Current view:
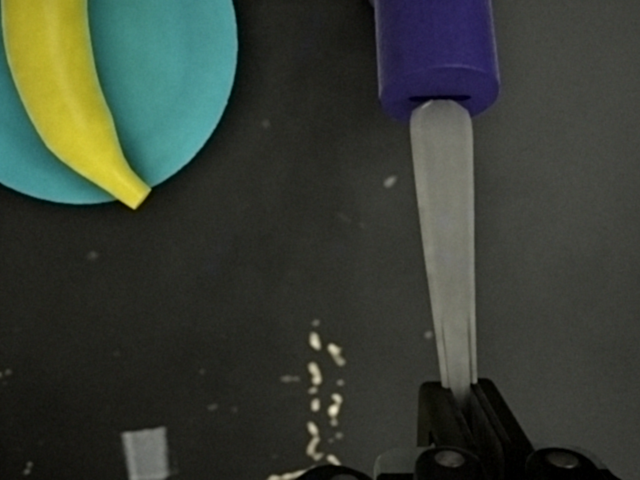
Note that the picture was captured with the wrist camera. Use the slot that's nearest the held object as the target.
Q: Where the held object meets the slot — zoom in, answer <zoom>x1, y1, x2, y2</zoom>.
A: <zoom>280, 30, 530, 280</zoom>
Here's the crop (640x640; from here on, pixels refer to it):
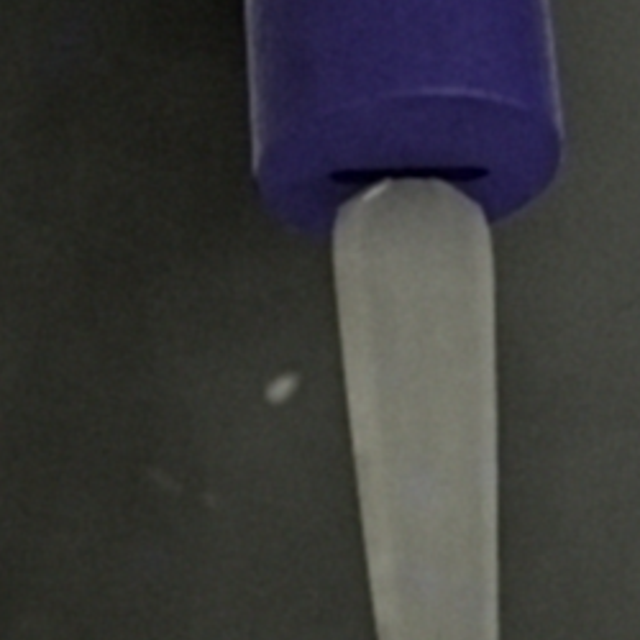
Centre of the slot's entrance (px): [407, 175]
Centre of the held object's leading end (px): [408, 181]
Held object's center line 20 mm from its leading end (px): [419, 361]
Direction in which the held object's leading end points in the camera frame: [0.00, -0.95, 0.31]
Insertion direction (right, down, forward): [-0.02, -0.95, 0.31]
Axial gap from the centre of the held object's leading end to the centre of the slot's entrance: 1.1 mm
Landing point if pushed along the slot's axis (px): [407, 172]
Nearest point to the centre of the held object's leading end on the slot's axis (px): [408, 184]
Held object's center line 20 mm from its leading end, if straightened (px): [422, 362]
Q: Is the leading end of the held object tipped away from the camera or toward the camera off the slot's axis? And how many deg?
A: 1 degree away
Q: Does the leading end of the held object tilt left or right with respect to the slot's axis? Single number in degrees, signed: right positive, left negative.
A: 1
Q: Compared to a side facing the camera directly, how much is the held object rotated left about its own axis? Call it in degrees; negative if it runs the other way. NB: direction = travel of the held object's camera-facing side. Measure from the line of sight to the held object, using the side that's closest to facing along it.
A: -11
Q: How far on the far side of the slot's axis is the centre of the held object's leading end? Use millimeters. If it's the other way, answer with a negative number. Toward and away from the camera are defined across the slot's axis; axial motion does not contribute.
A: -0.6
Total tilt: 1 degree
